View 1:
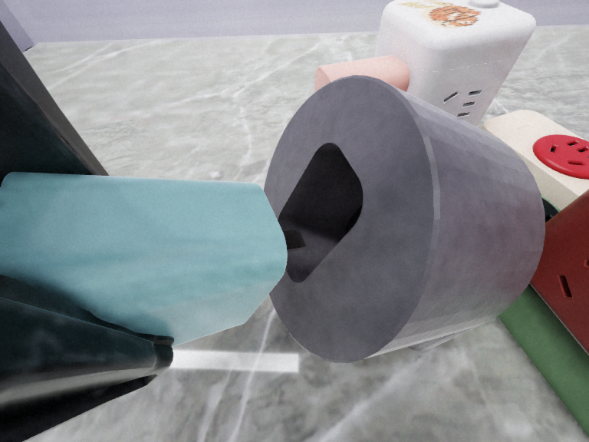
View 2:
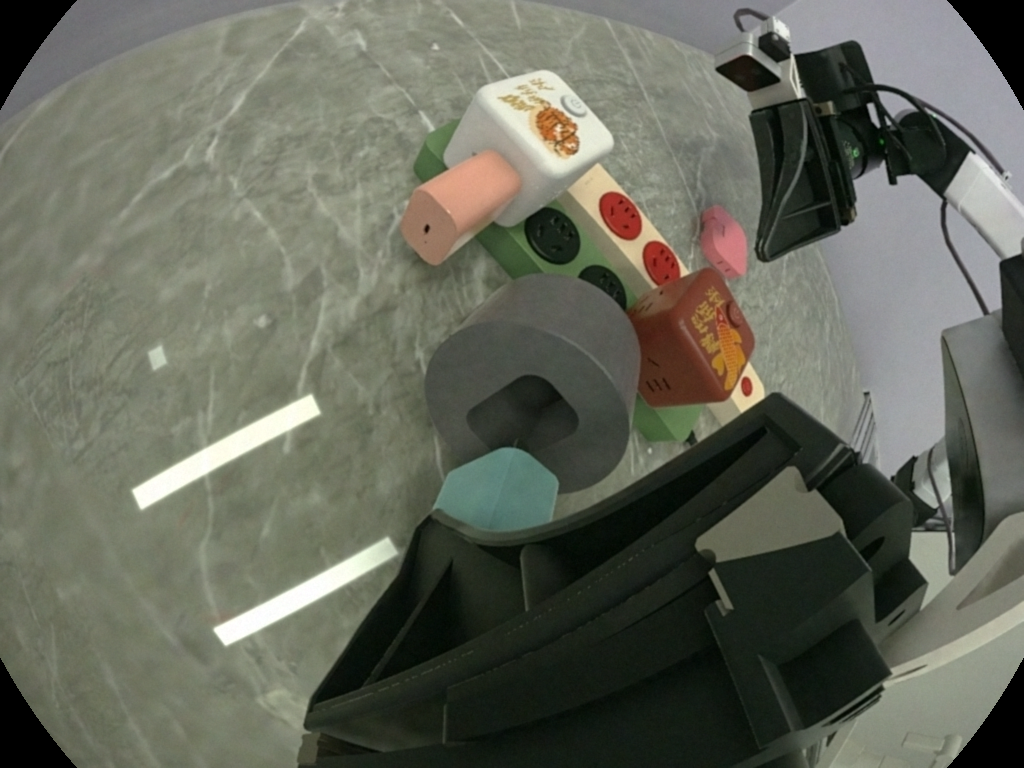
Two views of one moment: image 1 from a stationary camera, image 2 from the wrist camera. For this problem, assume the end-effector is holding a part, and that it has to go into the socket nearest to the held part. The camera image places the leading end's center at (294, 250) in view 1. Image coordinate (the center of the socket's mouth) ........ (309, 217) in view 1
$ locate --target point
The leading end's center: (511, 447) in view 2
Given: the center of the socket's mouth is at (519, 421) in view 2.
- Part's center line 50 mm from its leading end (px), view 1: (92, 281)
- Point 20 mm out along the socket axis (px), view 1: (248, 212)
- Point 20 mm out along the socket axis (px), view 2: (500, 457)
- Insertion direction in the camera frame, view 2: [0.34, -0.54, 0.77]
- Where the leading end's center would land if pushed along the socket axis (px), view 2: (514, 442)
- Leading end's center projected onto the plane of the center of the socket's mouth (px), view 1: (302, 250)
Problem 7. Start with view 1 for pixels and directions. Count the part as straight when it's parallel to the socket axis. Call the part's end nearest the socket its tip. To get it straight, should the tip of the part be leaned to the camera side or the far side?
Lean it 5° to the camera side.
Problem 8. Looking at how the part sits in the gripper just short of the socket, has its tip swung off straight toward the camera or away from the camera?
Its tip has swung 5° away from the camera.
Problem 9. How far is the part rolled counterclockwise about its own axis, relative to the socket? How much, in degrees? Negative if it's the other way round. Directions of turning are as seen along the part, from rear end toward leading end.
-1
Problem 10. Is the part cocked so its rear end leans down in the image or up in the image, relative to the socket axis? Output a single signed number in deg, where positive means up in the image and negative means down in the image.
-7
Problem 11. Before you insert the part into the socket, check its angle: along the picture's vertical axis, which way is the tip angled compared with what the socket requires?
Up
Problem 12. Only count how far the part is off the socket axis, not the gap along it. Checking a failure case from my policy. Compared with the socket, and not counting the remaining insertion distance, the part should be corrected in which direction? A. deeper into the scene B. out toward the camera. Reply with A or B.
B
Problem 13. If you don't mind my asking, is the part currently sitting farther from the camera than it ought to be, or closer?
farther
